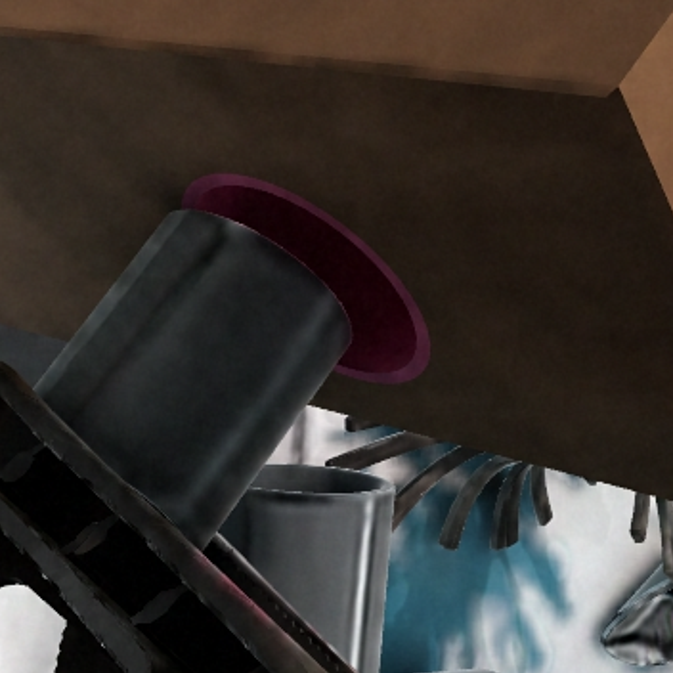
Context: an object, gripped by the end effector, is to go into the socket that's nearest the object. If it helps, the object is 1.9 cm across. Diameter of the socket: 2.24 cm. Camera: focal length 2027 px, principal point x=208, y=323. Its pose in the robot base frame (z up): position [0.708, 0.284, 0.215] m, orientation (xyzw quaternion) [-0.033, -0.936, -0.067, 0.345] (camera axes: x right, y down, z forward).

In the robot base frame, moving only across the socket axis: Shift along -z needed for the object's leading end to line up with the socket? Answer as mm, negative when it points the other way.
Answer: -3.9
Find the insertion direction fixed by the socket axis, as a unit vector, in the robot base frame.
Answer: [-0.77, -0.64, 0.00]
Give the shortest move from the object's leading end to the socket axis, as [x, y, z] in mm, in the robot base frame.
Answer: [-0.6, 0.7, 3.9]
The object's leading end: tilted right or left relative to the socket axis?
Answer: left
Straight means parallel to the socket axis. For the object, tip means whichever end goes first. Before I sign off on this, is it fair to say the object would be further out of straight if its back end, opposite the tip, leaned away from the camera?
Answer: Yes
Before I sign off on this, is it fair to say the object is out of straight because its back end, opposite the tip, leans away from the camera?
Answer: Yes
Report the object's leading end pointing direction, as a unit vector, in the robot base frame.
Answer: [-0.72, -0.69, 0.04]
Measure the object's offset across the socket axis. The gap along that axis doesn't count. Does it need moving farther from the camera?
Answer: No.
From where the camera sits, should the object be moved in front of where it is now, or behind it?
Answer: in front
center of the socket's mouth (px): x=303, y=281
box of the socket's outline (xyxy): [194, 185, 416, 372]
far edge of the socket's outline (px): x=268, y=324
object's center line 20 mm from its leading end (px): x=125, y=459
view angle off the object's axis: 69 degrees
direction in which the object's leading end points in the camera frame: [0.57, -0.76, 0.33]
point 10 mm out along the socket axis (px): x=235, y=368
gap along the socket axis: 0.7 mm
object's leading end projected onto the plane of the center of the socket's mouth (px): x=266, y=270
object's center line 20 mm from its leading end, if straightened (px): x=123, y=451
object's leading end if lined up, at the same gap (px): x=298, y=288
